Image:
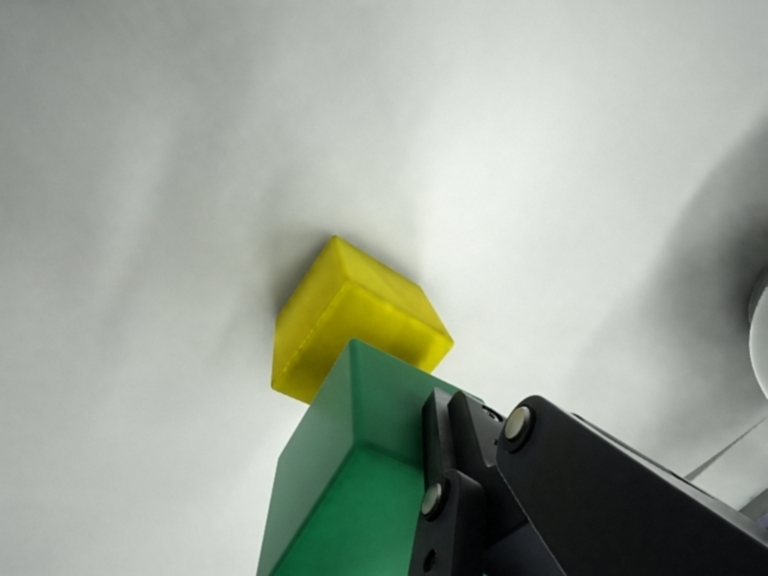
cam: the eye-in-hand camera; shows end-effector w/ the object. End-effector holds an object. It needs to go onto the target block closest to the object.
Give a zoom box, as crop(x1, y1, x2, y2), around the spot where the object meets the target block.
crop(160, 116, 620, 576)
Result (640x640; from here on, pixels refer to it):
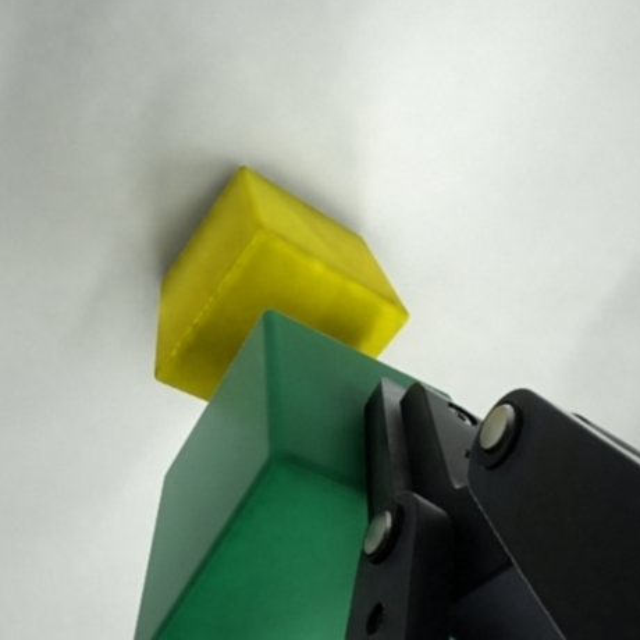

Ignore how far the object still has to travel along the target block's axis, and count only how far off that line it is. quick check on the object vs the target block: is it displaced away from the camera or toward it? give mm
away from the camera, 9.5 mm

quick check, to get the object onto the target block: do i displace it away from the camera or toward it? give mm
toward the camera, 9.5 mm

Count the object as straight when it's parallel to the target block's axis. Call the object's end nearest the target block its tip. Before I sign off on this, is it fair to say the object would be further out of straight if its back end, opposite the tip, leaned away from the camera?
No

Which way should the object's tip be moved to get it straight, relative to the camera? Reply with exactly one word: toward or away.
toward

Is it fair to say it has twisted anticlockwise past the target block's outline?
Yes

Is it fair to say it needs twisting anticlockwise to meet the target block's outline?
No
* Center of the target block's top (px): [285, 349]
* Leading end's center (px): [307, 434]
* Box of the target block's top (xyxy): [150, 229, 414, 446]
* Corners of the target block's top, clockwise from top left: [258, 229], [414, 317], [307, 446], [150, 381]
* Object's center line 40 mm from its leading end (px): [328, 580]
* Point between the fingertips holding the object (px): [343, 525]
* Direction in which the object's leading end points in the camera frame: [-0.10, -0.32, 0.94]
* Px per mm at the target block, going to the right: 3.9

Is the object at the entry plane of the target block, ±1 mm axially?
No
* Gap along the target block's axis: 21.3 mm
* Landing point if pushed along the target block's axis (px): [293, 377]
